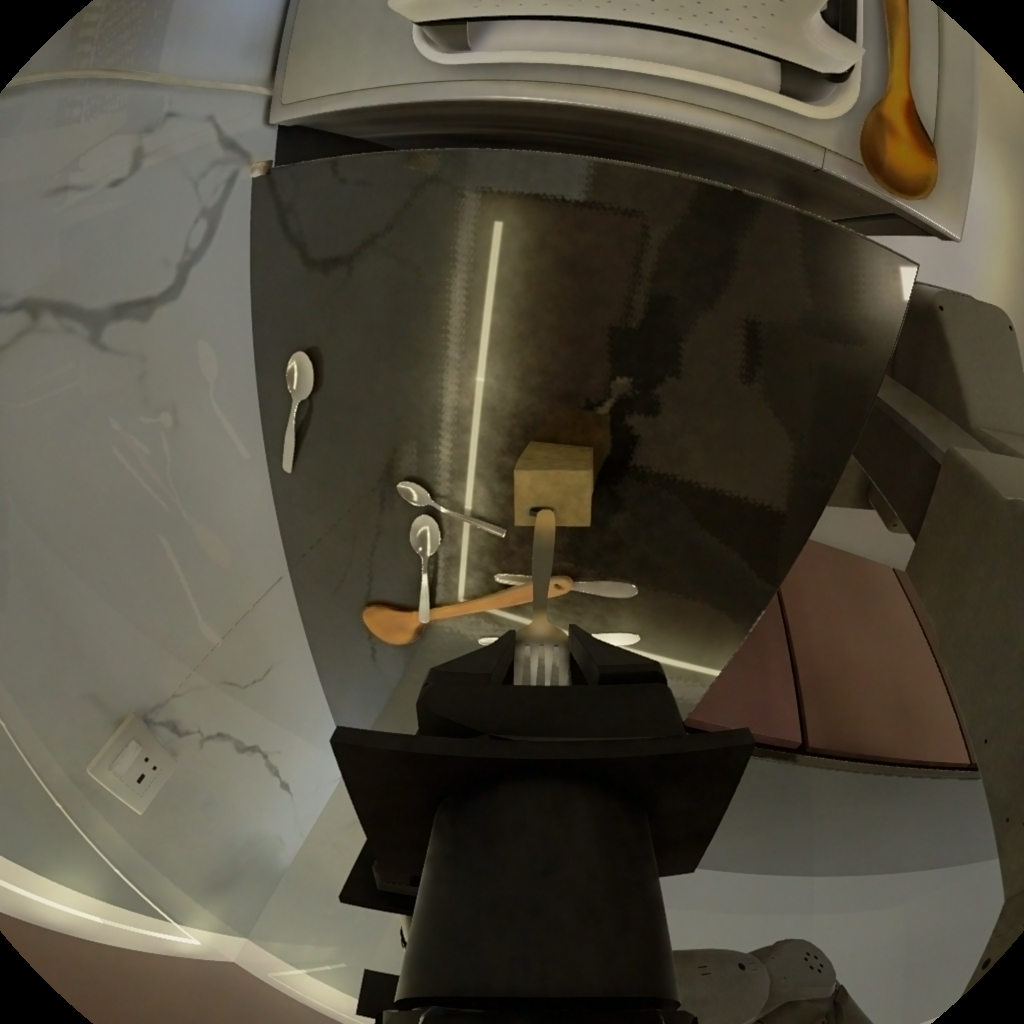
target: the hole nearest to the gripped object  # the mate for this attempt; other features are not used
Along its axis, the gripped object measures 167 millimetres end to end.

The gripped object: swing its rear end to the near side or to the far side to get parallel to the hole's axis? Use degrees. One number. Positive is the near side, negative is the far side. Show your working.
Leading end at [546, 510]
50 mm back along its center line: [544, 552]
If it were straight, that would be at [545, 535]
The difference has a component of 17.3 px to the far side
At about 1.59 px/mm, that's 17.3 / 1.59 = 10.9 mm
Its rear end leans asin(10.9 / 50) = 13° that way, so its leading end points to the near side
Answer: 13
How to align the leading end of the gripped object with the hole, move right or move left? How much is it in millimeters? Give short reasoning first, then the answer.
Leading end at [546, 510], hole at [541, 512]
Gap along the axis ≈ 5.2 mm
Pushed straight in, it lands at [546, 507]
Its miss has a component of 4.4 px right
Scale that way ≈ 1.44 px/mm
Offset = 4.4 / 1.44 = 3.1 mm
Answer: Left, 3.1 mm
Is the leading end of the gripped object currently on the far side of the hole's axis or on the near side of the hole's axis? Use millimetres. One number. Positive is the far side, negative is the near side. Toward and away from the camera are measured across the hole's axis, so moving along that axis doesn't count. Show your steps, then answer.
Leading end at [546, 510], hole at [541, 512]
Gap along the axis ≈ 5.2 mm
Pushed straight in, it lands at [546, 507]
Its miss has a component of 4.3 px to the near side
Scale that way ≈ 1.37 px/mm
Offset = 4.3 / 1.37 = 3.1 mm
Answer: -3.1
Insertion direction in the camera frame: [0.08, -0.30, 0.95]
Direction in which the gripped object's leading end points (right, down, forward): [0.08, -0.50, 0.86]
